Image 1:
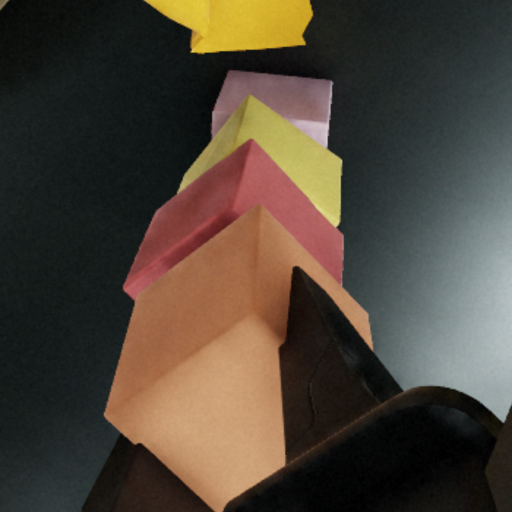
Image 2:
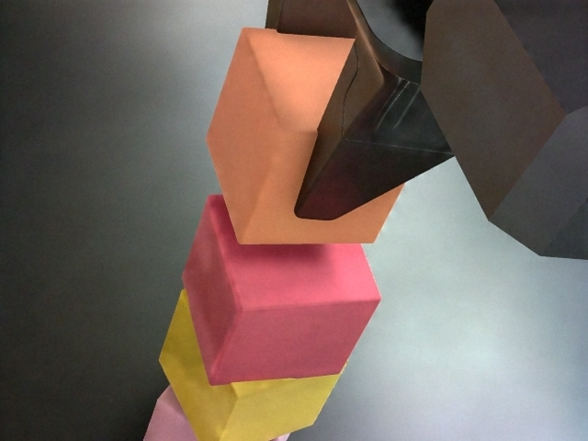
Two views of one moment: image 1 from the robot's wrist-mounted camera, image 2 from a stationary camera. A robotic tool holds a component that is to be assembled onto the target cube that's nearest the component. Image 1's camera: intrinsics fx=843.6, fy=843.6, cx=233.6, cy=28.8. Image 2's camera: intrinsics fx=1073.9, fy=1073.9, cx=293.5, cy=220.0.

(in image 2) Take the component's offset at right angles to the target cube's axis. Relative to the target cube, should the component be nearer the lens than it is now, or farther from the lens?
Nearer
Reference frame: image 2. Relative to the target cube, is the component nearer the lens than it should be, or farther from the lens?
Farther
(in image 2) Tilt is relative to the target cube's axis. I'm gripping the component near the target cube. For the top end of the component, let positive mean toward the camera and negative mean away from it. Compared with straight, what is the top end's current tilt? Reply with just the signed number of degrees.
-4.4
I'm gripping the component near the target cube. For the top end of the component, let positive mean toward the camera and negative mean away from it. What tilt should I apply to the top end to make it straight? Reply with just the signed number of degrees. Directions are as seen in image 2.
4.4
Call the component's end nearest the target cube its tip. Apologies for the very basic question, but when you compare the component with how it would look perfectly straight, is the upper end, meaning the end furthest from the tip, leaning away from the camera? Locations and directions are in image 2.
Yes
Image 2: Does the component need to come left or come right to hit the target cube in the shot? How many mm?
Right, 6.5 mm
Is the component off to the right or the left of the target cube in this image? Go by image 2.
The left
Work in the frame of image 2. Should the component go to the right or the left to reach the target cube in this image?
The right
